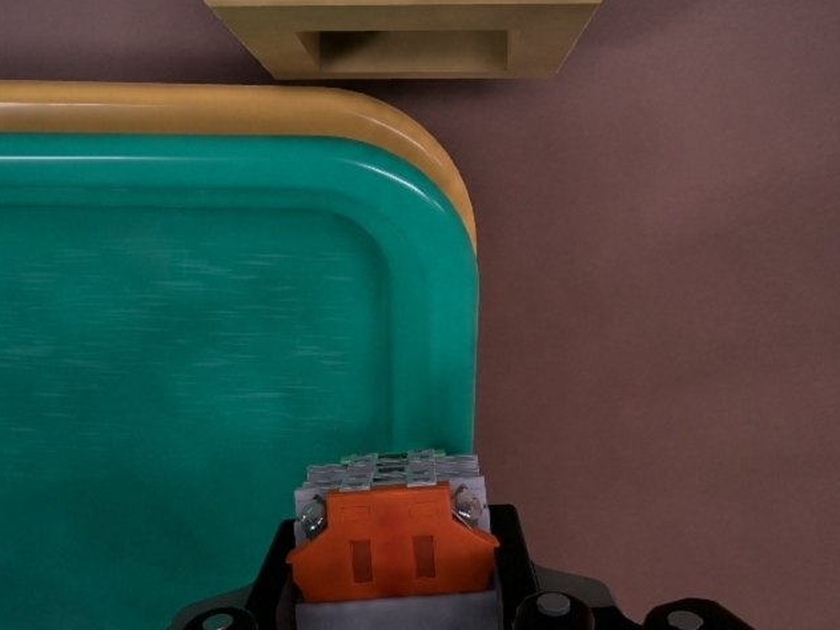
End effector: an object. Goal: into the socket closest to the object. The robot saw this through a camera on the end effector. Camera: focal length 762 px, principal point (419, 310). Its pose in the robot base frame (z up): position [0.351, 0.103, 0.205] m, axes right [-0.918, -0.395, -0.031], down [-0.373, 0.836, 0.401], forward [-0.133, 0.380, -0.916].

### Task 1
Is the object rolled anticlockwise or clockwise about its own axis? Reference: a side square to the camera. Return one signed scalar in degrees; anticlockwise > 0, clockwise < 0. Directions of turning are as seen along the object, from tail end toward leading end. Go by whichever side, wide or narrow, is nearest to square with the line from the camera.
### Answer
3
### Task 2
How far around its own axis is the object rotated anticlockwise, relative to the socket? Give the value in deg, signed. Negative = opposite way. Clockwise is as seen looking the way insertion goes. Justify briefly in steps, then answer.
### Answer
Across its leading end, its midline runs from (301, 472) to (480, 459)
Matched to the socket, that would run from (301, 471) to (480, 460)
So it's rolled about 2° clockwise
So: -2
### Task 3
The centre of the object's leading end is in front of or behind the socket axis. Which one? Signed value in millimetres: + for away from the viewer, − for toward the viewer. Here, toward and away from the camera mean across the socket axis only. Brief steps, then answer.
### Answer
Leading end at (390, 466), socket at (410, 53)
Gap along the axis ≈ 82.3 mm
Pushed straight in, it lands at (390, 50)
Its miss has a component of 2.4 px toward the viewer
Scale that way ≈ 1.37 px/mm
Offset = 2.4 / 1.37 = 1.8 mm
So: -1.8
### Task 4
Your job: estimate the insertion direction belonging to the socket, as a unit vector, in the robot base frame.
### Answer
[0.38, -0.86, -0.34]
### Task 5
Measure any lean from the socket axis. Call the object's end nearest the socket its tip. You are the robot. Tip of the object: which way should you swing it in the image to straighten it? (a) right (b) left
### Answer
a
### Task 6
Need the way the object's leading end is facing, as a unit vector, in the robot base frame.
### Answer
[0.45, -0.83, -0.34]
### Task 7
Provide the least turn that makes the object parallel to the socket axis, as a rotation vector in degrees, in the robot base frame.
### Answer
[-1, 1, -4]
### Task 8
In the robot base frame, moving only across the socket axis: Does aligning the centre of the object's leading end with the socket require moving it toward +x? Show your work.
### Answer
Move to the right ≈ 4.0 mm, along [-0.92, -0.39, -0.05]
Move away from the viewer ≈ 1.8 mm, along [-0.08, 0.33, -0.94]
x: 4.0 × -0.92 + 1.8 × -0.08 = -3.8 mm
So: No
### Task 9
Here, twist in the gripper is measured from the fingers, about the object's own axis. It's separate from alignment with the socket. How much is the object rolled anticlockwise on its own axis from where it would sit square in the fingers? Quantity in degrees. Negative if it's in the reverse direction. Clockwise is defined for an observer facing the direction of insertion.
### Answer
-1
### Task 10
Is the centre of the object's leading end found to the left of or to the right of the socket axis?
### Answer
Left
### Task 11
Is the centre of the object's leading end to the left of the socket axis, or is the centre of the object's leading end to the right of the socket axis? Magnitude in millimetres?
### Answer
Left, 4.0 mm
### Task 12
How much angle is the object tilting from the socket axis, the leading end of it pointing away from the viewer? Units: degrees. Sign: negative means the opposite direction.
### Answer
1
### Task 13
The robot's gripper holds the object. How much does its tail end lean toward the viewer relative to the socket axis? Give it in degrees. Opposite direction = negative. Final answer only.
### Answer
1
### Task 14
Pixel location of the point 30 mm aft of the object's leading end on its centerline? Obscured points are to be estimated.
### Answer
(401, 610)
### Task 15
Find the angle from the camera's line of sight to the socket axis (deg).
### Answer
75°
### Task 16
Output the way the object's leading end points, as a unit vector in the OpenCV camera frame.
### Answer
[-0.07, -1.00, -0.06]
